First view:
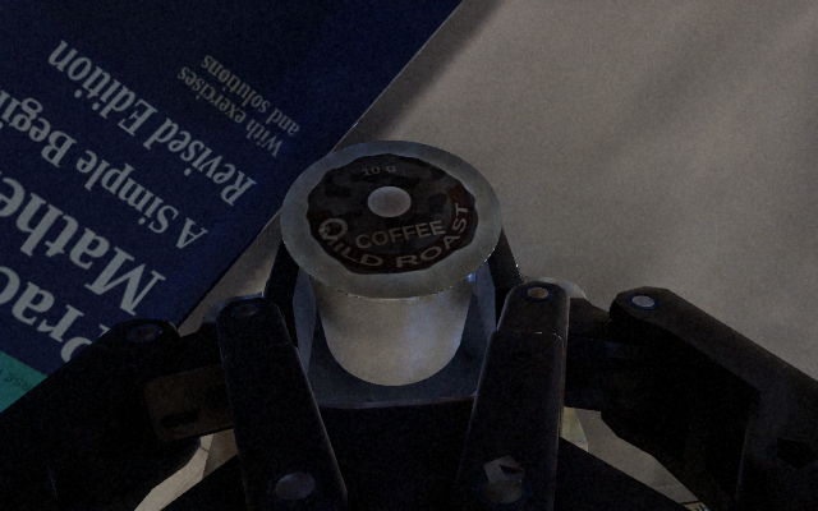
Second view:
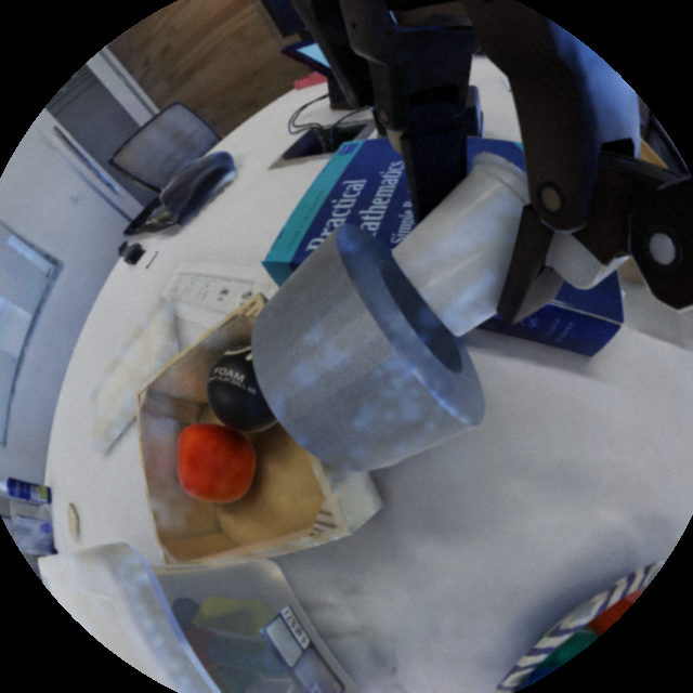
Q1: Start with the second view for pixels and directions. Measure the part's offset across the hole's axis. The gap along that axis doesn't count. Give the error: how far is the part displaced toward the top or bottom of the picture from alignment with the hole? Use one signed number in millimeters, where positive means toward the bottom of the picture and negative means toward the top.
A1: -5.4 mm
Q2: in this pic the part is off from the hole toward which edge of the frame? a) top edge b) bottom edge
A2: a
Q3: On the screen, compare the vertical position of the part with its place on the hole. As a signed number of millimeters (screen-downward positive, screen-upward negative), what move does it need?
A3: +5.4 mm
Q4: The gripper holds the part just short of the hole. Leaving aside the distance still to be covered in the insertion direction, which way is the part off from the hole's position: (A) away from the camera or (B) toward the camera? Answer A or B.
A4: A
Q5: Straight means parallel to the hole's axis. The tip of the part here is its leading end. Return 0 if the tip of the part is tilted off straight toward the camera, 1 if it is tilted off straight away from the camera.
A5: 0
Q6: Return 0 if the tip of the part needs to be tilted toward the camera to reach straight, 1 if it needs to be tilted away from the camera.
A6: 1
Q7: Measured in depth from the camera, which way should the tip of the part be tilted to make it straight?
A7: Away from the camera
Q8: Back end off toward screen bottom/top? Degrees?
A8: Toward screen top, 2°
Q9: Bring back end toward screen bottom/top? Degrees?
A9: Toward screen bottom, 2°
